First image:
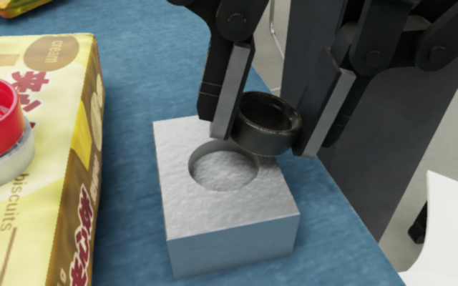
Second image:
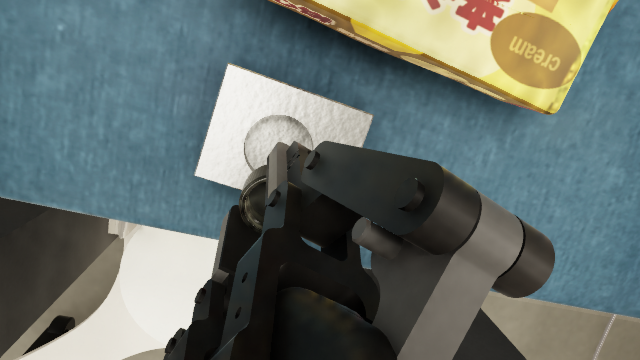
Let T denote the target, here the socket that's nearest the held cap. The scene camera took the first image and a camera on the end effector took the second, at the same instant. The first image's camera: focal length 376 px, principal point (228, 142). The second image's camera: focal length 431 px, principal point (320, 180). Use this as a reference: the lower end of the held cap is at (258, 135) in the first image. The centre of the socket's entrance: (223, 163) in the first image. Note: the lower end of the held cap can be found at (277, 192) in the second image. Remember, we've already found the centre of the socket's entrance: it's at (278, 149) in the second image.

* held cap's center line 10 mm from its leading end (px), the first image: (266, 114)
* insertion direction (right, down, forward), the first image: [0.00, 0.72, 0.69]
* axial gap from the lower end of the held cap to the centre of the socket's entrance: 8.3 mm
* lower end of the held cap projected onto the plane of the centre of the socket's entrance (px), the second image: (277, 186)
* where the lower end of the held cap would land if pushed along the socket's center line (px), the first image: (257, 150)
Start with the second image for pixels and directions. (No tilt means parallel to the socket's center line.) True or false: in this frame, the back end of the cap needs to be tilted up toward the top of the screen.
True
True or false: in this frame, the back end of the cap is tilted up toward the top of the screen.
False
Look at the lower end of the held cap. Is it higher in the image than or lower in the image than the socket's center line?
lower
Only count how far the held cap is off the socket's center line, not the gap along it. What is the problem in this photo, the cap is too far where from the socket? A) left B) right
A
